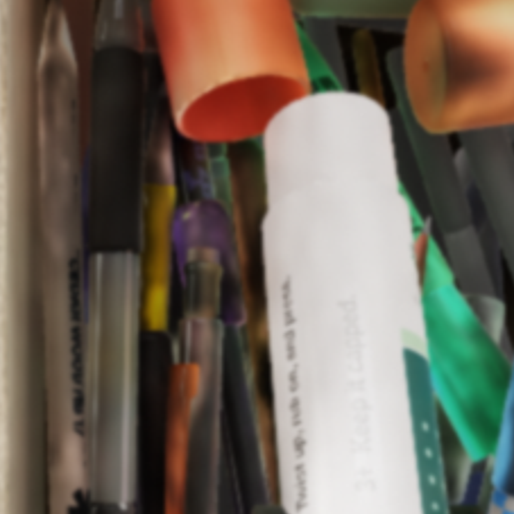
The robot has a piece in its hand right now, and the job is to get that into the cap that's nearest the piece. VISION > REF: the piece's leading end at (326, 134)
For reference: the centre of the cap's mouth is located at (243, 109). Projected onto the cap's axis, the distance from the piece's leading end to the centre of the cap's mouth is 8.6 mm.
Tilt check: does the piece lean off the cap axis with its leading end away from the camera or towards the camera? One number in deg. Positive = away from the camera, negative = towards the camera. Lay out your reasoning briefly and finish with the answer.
If it were straight, the piece would be seen about 67° from end-on
It's seen about 53° from end-on
Its tail end leans 67 - 53 = 14° towards the camera, so its leading end points away from the camera
So: +14
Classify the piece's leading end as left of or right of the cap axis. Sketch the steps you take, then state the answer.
Leading end at (326, 134), cap at (243, 109)
Gap along the axis ≈ 8.6 mm
Pushed straight in, it lands at (316, 92)
Its miss has a component of 74.7 px right
Scale that way ≈ 5.37 px/mm
Offset = 74.7 / 5.37 = 13.9 mm
So: Right
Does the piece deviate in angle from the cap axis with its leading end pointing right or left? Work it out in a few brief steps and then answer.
Leading end at (326, 134)
50 mm back along its center line: (350, 377)
If it were straight, that would be at (389, 390)
The difference has a component of 35.9 px left
At about 5.81 px/mm, that's 35.9 / 5.81 = 6.2 mm
Its tail end leans asin(6.2 / 50) = 7° that way, so its leading end points right
So: Right
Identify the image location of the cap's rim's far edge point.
(251, 135)
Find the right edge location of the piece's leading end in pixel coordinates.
(389, 123)
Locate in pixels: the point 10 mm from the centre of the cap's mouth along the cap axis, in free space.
(254, 158)
